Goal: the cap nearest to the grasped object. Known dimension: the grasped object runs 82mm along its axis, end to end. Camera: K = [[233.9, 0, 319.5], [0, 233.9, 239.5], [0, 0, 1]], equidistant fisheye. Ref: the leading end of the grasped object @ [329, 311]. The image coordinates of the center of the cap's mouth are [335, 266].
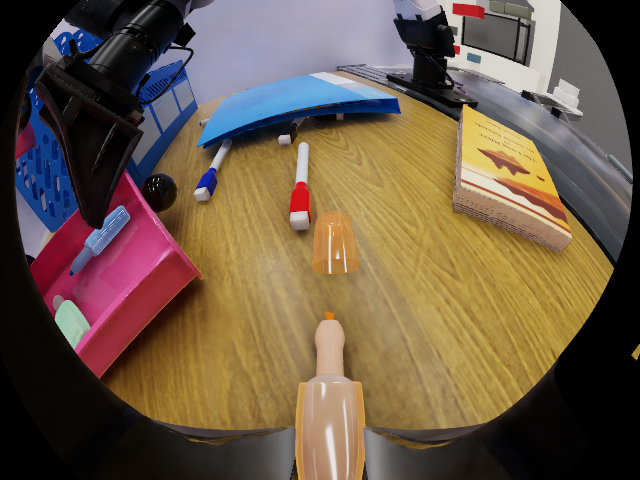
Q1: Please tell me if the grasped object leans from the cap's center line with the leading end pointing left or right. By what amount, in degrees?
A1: Right, 0.9°
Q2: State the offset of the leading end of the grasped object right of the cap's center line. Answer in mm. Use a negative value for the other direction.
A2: -4.1
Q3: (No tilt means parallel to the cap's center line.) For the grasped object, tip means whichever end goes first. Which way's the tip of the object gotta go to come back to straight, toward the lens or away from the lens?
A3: Toward
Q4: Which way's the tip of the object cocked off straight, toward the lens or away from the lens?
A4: Away
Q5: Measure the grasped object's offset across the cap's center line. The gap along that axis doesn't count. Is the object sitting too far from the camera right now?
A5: No
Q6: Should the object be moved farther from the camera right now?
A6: Yes
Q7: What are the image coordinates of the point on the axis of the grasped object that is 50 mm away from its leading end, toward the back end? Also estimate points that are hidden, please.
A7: [330, 422]
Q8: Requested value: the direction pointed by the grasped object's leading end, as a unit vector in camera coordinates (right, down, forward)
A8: [0.01, -0.76, 0.66]
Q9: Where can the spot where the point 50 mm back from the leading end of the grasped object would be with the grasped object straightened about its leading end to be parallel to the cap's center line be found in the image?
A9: [332, 421]
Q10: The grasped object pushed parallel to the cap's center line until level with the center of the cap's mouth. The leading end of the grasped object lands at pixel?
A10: [327, 264]
